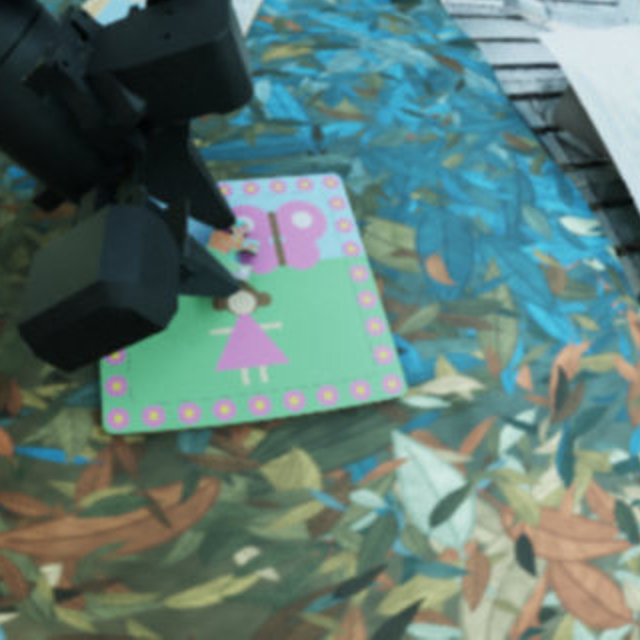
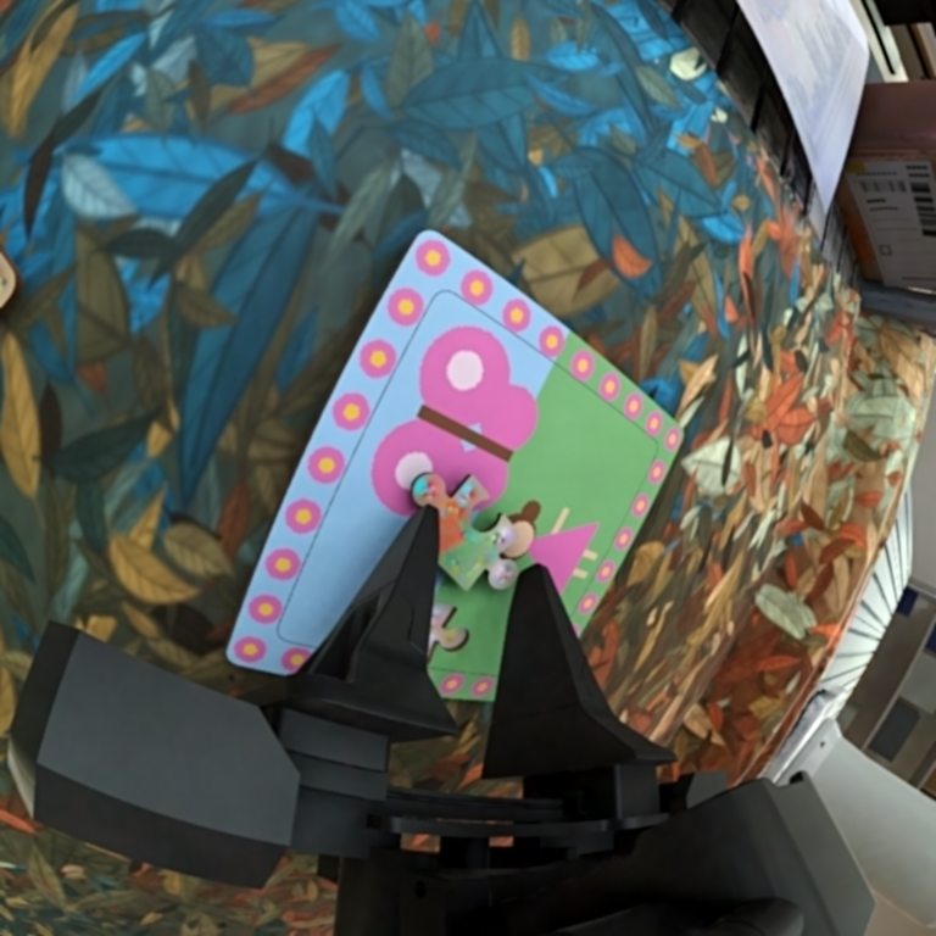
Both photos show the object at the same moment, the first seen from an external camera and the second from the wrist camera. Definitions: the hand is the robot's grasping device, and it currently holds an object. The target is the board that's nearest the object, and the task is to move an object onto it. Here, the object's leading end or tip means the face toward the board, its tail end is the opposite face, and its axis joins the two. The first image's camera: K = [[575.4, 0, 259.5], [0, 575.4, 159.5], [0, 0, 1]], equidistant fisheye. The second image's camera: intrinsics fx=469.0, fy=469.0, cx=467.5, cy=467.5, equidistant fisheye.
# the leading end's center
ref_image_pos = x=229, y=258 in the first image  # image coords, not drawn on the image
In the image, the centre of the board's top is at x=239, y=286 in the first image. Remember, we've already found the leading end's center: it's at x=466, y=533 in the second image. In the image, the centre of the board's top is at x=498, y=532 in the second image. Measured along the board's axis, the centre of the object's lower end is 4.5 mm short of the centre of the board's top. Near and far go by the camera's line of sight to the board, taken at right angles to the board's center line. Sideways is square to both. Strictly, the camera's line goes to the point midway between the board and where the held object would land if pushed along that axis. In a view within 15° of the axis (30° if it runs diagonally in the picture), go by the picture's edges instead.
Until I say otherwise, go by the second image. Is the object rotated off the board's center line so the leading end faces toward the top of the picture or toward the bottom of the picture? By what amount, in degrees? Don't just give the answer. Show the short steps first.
Leading end at x=466, y=533
10 mm back along its center line: x=479, y=544
If it were straight, that would be at x=481, y=546
The difference has a component of 0.5 px toward the top of the picture
At about 3.23 px/mm, that's 0.5 / 3.23 = 0.2 mm
Its tail end leans asin(0.2 / 10) = 1° that way, so its leading end points toward the bottom of the picture
So: down, 1°
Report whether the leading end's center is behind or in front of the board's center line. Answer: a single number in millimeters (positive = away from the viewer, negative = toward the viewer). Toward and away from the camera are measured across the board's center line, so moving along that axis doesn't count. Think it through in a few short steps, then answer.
The second image: leading end at x=466, y=533, board at x=498, y=532
The first image: leading end at x=229, y=258, board at x=239, y=286
Let g be the gap along the axis, d the offset away from the second image's camera, and s the offset downward in the second image
s ≈ 7.1 mm
In the second image it looks -8.2 mm out along the axis: 0.65 g + 0.76 d - 0.03 s = -8.2
In the first image it looks 14.8 mm out along the axis: 0.51 g - 0.86 d + 0.03 s = 14.8
Solving: g = 4.5 mm, d = -14.3 mm
So: -14.3
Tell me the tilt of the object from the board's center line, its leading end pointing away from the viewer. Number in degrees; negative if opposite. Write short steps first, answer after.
Leading end at x=466, y=533
10 mm back along its center line: x=479, y=544
If it were straight, that would be at x=481, y=546
The difference has a component of 2.7 px toward the viewer
At about 2.49 px/mm, that's 2.7 / 2.49 = 1.1 mm
Its tail end leans asin(1.1 / 10) = 6° that way, so its leading end points away from the viewer
So: 6
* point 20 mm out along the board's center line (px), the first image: x=241, y=266
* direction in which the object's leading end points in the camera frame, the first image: [-0.10, 0.76, 0.65]
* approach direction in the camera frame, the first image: [-0.08, 0.68, 0.73]
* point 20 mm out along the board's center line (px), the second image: x=530, y=557
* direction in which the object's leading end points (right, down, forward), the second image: [-0.40, -0.21, 0.89]
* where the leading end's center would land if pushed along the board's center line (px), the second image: x=460, y=528
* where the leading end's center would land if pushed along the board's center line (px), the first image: x=229, y=262
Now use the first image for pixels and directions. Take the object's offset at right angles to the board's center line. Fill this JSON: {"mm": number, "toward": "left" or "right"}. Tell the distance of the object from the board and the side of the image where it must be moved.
{"mm": 6.3, "toward": "right"}
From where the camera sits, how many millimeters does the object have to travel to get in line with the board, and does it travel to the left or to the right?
6.3 mm, to the right
